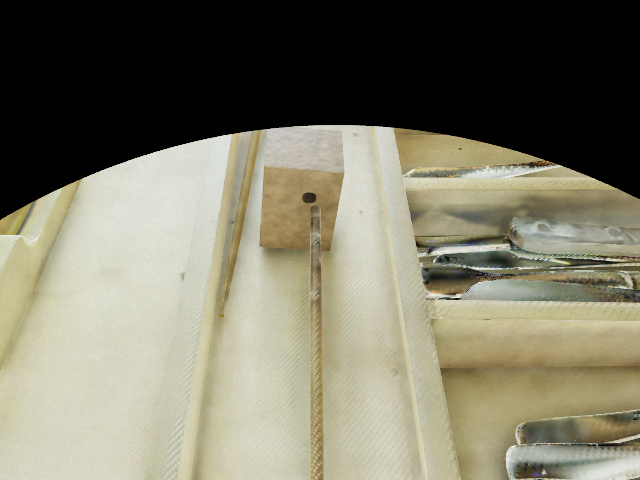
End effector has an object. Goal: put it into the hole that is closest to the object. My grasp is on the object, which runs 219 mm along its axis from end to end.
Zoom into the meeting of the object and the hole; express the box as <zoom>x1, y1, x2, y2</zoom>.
<zoom>250, 160, 350, 260</zoom>
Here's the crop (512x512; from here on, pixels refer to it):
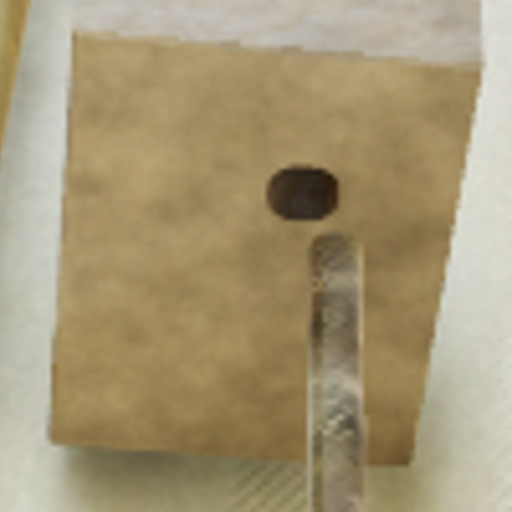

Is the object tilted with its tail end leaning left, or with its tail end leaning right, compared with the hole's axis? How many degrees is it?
0°

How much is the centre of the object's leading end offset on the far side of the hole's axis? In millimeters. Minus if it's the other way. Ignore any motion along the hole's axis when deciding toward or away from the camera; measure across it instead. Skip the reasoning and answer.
+0.8

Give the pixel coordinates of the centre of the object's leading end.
x=334, y=247

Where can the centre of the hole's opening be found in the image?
x=303, y=194

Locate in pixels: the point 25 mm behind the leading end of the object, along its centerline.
x=335, y=426

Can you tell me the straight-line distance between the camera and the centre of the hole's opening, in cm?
29.7 cm

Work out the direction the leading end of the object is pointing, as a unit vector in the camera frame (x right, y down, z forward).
[-0.01, -0.69, 0.72]

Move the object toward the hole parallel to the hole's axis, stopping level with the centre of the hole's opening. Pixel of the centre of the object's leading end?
x=334, y=200

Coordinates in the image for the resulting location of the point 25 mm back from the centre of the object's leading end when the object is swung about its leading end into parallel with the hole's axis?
x=336, y=429

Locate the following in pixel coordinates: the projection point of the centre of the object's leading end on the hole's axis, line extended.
x=302, y=241
